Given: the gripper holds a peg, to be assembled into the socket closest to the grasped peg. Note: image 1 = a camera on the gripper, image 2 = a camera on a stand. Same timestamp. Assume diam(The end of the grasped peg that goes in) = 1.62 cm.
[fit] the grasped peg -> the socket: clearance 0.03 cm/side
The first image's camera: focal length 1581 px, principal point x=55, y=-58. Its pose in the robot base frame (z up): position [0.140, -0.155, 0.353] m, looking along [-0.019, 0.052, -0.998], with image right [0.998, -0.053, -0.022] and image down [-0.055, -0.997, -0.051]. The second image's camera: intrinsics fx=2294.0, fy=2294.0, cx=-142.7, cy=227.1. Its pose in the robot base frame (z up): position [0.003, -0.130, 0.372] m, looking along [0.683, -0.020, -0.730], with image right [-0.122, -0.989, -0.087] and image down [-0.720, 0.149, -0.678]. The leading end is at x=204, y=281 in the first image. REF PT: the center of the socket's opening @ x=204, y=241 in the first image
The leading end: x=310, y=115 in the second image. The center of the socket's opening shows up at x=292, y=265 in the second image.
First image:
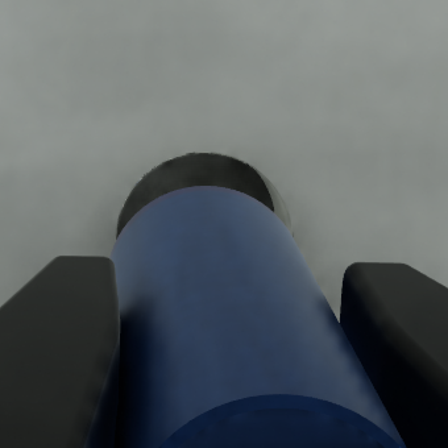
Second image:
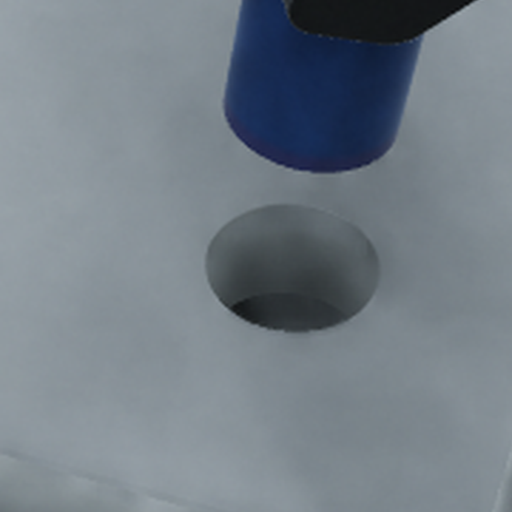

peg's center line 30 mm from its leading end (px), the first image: x=247, y=412
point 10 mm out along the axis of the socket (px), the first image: x=212, y=257
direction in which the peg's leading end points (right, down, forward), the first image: [0.01, -0.06, 1.00]
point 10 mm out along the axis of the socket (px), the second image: x=297, y=195
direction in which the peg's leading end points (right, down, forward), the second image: [-0.02, 0.70, 0.72]
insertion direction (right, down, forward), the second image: [0.09, 0.68, 0.73]
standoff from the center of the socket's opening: 0.022 m
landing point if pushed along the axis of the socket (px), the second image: x=297, y=277
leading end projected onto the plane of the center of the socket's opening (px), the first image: x=187, y=243
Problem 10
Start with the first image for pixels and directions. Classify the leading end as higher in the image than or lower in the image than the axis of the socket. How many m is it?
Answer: 0.000 m
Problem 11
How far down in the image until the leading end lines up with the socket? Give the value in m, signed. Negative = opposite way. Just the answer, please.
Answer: 0.000
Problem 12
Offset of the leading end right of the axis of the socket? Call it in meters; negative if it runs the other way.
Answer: -0.002
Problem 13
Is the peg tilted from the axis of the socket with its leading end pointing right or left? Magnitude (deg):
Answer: left, 0.9 degrees
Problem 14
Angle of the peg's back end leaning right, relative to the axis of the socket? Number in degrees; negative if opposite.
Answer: 0.9
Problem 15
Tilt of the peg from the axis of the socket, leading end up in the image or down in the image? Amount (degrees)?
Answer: up, 6.3 degrees
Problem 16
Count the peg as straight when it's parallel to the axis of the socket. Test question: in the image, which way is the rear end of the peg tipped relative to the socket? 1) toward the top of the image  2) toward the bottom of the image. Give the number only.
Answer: 2
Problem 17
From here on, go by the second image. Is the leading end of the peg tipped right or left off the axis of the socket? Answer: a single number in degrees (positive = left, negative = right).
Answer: 5.8
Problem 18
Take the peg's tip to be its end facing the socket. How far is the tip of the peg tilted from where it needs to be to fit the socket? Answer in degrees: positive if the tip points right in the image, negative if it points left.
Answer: -5.8°
